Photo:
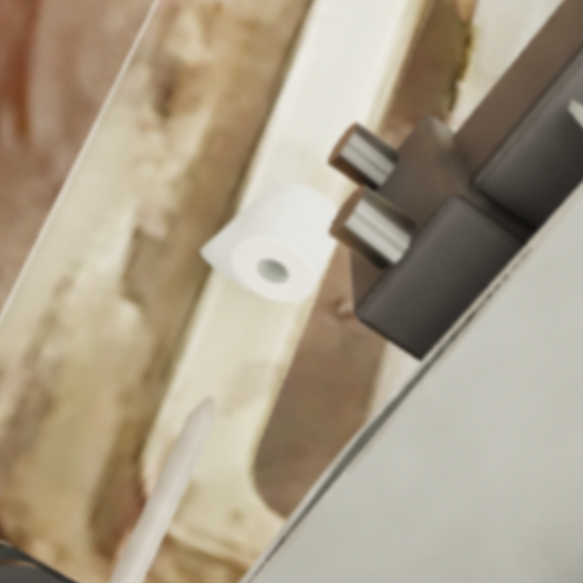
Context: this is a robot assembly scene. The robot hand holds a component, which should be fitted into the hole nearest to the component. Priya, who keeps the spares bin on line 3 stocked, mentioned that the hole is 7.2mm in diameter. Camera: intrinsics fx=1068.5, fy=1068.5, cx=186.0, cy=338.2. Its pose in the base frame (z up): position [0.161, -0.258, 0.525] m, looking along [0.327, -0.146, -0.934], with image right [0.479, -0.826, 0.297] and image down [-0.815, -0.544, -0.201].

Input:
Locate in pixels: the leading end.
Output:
(211, 397)
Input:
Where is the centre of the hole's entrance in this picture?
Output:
(272, 271)
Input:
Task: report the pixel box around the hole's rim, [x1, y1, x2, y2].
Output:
[256, 259, 289, 283]
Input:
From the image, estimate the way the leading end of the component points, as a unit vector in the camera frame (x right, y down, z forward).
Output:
[0.38, -0.76, 0.53]
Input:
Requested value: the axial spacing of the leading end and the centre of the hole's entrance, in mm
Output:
31 mm
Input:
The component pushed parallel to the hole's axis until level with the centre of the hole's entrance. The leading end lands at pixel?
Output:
(268, 281)
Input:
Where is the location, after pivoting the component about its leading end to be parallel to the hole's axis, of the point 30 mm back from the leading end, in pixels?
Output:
(147, 527)
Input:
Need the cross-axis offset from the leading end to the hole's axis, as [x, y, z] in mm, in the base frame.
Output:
[0.8, 0.9, 3.3]
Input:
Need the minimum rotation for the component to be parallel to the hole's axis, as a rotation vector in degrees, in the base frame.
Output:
[0, 1, -1]
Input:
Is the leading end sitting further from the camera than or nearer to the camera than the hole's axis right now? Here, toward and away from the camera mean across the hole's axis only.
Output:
further
